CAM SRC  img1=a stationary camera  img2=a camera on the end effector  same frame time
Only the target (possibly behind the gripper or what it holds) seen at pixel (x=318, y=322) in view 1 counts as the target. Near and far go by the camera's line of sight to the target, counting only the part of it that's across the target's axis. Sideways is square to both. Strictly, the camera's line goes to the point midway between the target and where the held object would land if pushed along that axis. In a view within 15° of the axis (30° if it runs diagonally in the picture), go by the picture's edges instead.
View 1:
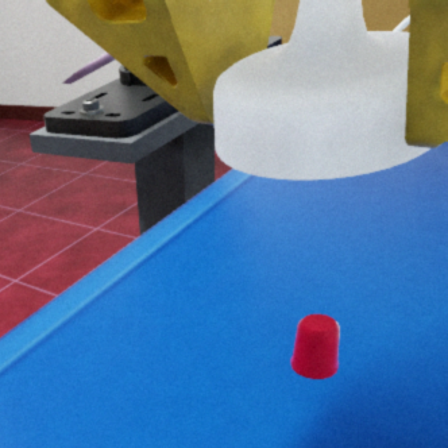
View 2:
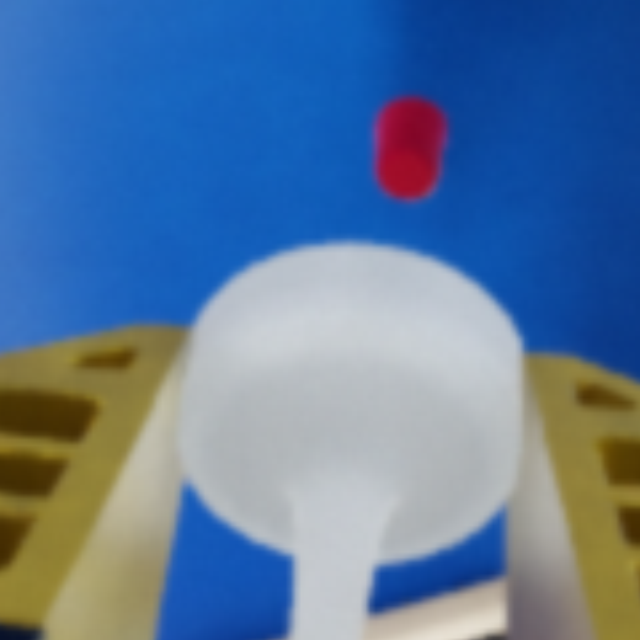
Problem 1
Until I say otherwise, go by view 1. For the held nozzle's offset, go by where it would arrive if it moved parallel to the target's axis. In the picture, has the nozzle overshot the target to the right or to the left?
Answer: It has overshot to the left.

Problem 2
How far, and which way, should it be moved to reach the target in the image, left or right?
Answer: 3 mm right

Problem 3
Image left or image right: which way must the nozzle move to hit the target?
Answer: Image right

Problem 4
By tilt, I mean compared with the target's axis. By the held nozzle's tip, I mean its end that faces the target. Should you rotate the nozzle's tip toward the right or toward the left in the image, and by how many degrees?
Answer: Toward the left, 2°

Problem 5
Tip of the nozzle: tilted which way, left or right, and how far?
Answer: 2° to the right

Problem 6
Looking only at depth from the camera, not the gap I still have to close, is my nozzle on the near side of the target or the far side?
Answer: It's on the far side.

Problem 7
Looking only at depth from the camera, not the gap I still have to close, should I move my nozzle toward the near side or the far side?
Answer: Toward the near side.

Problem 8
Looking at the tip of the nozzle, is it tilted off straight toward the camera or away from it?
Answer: Away

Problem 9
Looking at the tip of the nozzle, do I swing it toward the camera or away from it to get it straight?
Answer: Toward

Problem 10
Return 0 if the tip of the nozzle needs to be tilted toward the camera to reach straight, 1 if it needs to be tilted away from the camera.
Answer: 0
